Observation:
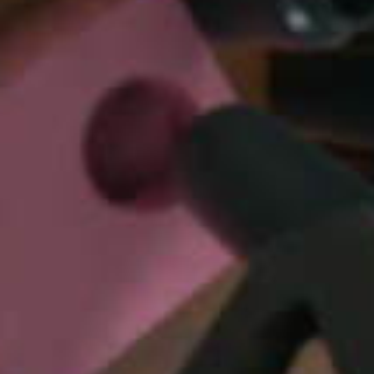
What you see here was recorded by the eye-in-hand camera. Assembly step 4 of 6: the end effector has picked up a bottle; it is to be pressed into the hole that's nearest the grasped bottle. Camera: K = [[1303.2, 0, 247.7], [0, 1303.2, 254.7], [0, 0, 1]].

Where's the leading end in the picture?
(228, 163)

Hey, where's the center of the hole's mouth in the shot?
(146, 145)

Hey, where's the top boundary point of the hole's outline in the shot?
(160, 76)

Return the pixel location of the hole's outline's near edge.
(82, 132)

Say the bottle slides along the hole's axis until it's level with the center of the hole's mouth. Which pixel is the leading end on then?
(146, 145)

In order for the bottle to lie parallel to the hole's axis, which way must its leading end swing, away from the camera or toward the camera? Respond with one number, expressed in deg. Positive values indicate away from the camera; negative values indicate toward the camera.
-1.4

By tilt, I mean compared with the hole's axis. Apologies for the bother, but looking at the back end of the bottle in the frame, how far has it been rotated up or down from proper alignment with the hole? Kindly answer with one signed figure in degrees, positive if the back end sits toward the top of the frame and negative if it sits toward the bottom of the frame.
-13.7°

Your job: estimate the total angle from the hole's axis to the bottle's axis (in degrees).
13.8
